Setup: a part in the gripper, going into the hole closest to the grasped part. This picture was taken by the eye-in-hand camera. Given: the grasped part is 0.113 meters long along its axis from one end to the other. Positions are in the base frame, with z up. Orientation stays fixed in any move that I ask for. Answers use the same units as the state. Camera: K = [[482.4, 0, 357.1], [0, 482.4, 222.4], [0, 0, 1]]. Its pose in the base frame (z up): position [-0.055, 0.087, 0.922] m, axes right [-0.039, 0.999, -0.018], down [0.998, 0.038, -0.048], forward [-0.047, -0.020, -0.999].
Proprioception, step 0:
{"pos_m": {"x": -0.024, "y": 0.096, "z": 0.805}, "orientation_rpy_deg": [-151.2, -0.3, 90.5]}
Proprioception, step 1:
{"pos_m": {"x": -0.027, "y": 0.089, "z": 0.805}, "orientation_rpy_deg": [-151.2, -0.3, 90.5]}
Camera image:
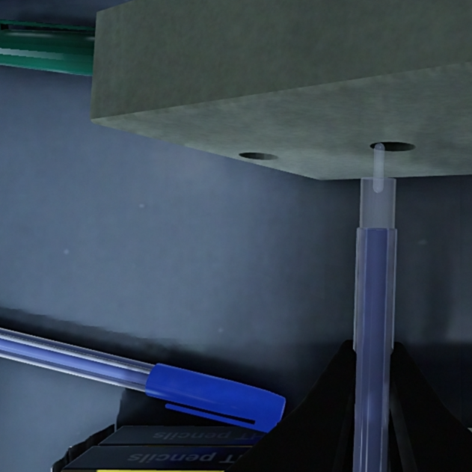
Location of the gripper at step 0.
{"x": -0.024, "y": 0.096, "z": 0.805}
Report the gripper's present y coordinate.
0.089
